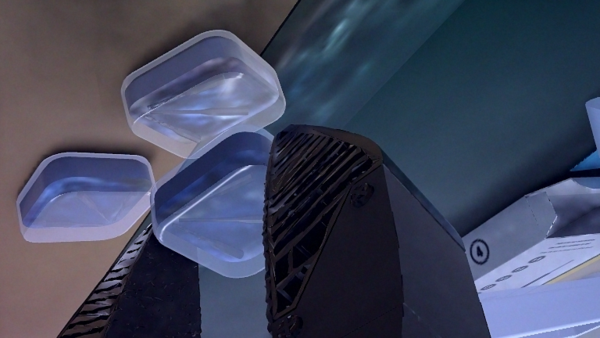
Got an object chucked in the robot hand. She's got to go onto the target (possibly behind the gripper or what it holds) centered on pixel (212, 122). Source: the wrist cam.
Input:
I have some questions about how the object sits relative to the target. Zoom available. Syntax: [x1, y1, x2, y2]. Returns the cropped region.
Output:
[20, 0, 340, 320]
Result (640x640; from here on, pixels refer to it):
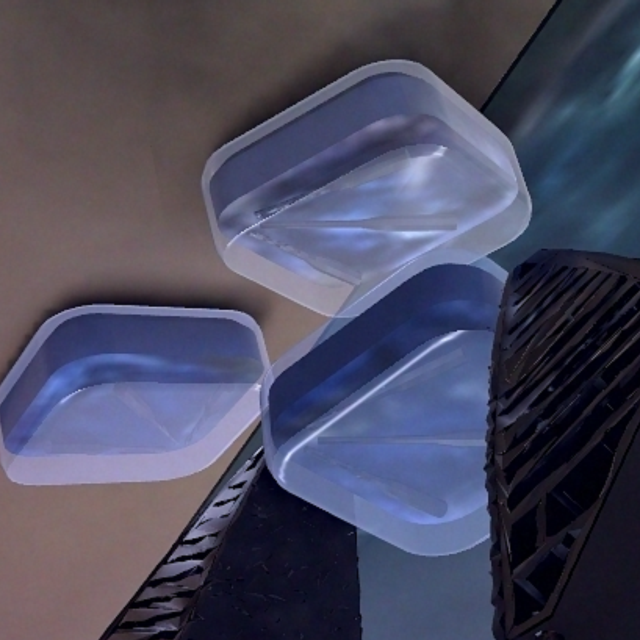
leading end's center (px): (436, 368)
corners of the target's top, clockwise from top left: (200, 262), (429, 134), (551, 226), (349, 332)
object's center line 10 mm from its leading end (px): (448, 428)
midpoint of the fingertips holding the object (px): (426, 361)
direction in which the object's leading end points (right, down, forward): [-0.20, -0.72, 0.66]
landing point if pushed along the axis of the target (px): (393, 229)
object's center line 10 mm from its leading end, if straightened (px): (458, 439)
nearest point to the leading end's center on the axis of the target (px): (427, 381)
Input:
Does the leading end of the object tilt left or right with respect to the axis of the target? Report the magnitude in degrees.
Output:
right, 4 degrees
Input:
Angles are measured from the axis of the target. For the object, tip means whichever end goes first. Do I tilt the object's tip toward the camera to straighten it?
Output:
Yes.
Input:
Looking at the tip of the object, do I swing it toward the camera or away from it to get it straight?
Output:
Toward
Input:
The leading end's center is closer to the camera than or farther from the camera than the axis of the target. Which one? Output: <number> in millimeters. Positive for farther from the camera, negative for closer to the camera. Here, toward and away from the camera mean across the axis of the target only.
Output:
-3.0
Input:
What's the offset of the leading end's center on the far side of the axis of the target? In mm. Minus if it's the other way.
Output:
-3.0
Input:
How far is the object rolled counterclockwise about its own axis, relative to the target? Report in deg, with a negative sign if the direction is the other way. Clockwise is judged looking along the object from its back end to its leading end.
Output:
8
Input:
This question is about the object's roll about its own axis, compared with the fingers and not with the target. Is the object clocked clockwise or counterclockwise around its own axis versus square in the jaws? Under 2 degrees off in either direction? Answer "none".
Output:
none
